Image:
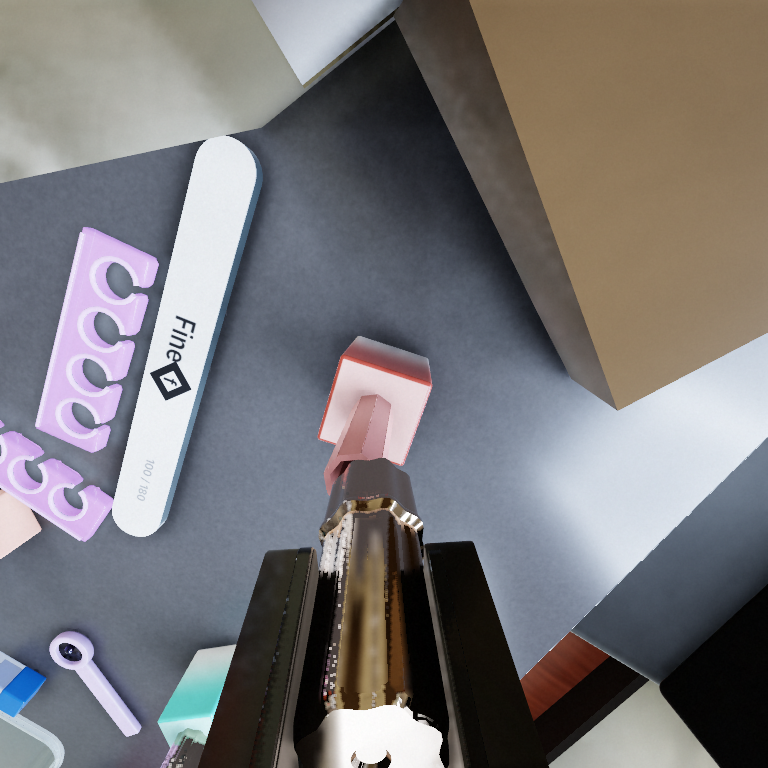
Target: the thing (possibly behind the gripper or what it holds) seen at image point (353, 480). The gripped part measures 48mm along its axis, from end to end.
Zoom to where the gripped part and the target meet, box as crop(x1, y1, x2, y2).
crop(210, 360, 530, 680)
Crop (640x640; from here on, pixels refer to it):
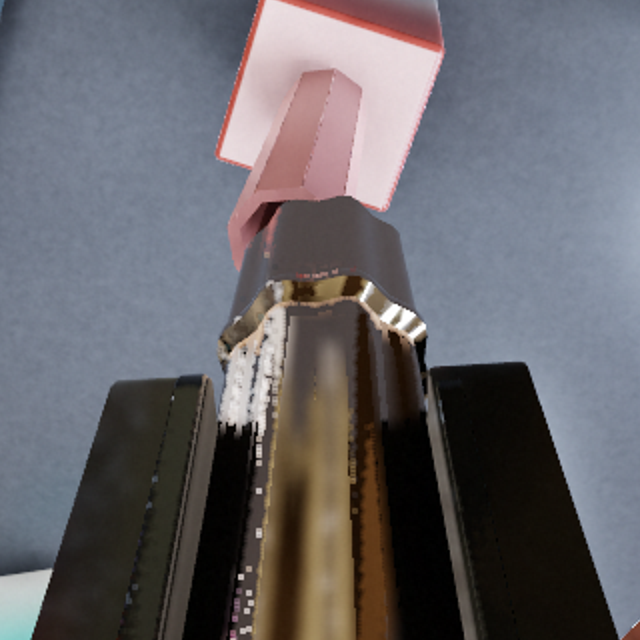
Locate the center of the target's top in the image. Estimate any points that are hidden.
[287, 241]
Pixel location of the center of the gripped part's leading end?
[325, 267]
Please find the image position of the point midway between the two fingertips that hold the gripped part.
[323, 473]
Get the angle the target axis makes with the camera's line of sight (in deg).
29°
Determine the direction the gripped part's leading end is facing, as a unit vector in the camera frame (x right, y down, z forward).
[-0.02, -0.29, 0.96]
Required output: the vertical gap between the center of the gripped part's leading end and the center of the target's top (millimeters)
4 mm
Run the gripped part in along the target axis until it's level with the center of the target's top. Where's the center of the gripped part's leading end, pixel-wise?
[329, 245]
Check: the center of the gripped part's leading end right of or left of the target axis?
Right
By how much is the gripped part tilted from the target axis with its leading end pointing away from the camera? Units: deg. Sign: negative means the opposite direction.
0
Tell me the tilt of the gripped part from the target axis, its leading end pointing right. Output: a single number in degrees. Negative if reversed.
-5
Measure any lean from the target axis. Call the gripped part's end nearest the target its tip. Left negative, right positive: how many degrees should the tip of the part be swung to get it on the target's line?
5°
